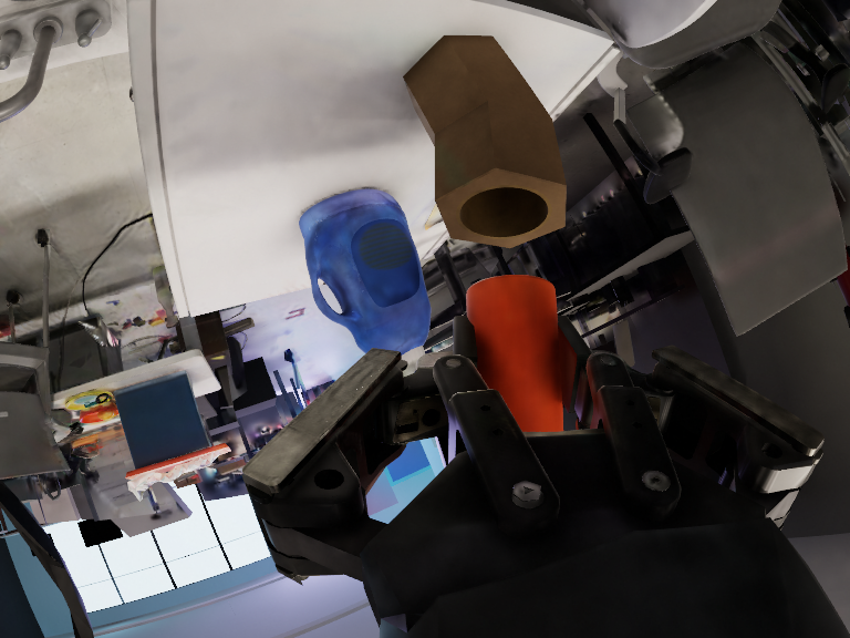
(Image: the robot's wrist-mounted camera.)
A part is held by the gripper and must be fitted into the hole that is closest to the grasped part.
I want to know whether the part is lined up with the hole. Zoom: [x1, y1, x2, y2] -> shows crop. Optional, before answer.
[350, 150, 670, 470]
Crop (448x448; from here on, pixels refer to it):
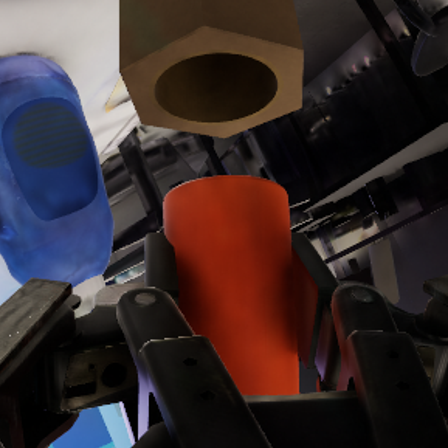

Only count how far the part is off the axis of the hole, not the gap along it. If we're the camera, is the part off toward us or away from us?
away from us

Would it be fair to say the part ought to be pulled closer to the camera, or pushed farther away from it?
pulled

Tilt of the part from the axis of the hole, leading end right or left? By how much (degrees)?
1° right

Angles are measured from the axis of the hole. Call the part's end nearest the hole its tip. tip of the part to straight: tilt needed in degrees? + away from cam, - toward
+4°

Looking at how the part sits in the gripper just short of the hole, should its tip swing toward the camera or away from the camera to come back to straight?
Its tip should swing 4° away from the camera.
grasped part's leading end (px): (225, 196)
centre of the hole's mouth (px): (216, 90)
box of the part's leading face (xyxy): [163, 173, 287, 215]
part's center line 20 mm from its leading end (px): (228, 266)
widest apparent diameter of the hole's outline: 124 px
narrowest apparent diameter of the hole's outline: 69 px
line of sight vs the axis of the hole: 56°
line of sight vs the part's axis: 70°
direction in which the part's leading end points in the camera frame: [0.01, -0.96, 0.28]
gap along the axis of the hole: 33.6 mm
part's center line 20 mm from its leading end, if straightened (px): (229, 265)
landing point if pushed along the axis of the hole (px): (217, 94)
